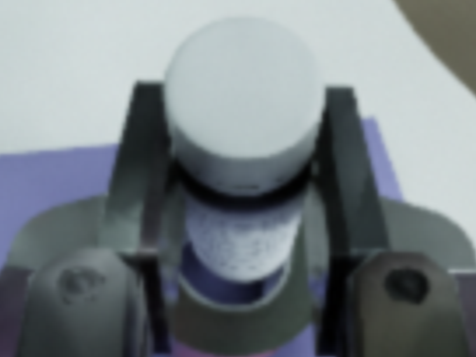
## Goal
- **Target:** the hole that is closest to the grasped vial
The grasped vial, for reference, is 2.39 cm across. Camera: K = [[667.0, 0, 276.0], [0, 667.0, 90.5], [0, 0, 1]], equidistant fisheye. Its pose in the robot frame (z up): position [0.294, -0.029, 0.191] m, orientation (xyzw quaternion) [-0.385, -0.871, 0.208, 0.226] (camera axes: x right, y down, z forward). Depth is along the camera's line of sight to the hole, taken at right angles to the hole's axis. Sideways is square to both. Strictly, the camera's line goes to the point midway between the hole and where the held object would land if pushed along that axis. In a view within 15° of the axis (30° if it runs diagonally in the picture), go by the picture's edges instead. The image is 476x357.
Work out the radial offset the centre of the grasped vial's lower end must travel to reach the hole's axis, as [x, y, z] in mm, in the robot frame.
[3.3, 0.3, 0.0]

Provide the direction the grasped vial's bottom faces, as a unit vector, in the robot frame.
[-0.21, 0.07, -0.98]

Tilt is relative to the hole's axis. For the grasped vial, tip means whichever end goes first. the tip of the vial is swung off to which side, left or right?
right

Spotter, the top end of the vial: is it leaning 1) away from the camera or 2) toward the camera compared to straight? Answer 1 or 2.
2

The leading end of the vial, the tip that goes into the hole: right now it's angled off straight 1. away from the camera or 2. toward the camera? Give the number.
1

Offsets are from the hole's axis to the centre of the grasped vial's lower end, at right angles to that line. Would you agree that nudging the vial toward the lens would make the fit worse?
No

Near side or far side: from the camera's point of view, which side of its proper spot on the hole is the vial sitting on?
Far side
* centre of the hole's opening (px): [231, 251]
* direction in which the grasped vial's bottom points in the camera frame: [-0.05, 0.45, 0.89]
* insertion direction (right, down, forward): [-0.23, 0.54, 0.81]
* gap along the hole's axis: 4.8 mm
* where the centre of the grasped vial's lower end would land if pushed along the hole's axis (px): [238, 241]
